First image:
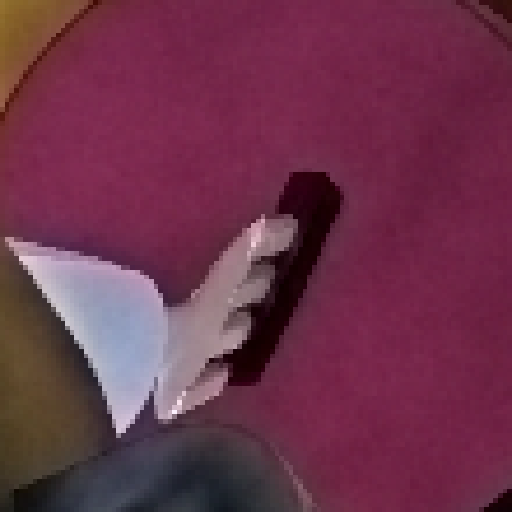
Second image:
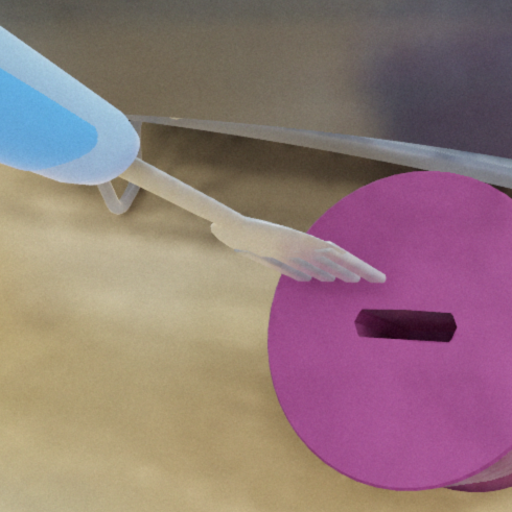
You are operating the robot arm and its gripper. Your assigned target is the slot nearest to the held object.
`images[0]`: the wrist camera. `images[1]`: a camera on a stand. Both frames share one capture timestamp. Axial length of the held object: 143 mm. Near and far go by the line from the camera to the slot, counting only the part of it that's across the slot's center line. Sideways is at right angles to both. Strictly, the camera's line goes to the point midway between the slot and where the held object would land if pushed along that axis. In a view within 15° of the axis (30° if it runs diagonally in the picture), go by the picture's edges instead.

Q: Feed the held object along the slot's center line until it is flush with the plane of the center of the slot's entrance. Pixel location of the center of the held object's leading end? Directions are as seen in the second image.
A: (404, 309)

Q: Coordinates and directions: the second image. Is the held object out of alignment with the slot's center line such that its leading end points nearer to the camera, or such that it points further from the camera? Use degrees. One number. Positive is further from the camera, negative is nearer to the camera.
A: 1

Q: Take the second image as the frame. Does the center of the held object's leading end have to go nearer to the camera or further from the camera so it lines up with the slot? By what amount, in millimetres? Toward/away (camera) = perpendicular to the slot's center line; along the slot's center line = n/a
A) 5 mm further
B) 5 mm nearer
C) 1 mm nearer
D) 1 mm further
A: C

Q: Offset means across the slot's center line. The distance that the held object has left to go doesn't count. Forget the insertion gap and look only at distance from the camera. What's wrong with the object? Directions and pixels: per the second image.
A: Too far from the camera.

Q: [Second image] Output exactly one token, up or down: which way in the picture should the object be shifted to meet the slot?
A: down

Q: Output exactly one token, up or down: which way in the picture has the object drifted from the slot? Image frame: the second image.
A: up

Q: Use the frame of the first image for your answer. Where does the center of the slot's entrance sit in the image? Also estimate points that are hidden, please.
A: (275, 277)

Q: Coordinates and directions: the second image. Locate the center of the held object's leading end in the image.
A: (341, 278)

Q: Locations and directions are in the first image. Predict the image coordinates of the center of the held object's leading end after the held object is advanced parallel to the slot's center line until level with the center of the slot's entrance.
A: (304, 289)

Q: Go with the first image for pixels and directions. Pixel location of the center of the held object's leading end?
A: (253, 304)

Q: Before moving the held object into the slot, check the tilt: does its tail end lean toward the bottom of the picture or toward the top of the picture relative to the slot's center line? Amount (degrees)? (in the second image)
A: 1° up

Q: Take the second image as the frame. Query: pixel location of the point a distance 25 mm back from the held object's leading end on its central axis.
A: (261, 237)

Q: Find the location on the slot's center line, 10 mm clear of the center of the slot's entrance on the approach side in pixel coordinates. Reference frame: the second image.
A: (383, 315)

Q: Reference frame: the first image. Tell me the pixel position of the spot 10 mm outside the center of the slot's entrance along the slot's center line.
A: (257, 281)

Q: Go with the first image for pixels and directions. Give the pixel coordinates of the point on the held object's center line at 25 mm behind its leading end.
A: (195, 325)

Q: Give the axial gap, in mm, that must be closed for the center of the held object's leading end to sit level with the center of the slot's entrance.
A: 28 mm

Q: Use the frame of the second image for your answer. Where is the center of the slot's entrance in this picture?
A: (403, 324)

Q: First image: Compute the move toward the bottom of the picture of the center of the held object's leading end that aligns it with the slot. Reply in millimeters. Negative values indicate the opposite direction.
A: -1

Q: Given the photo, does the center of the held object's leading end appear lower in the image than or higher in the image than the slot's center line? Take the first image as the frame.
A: Lower
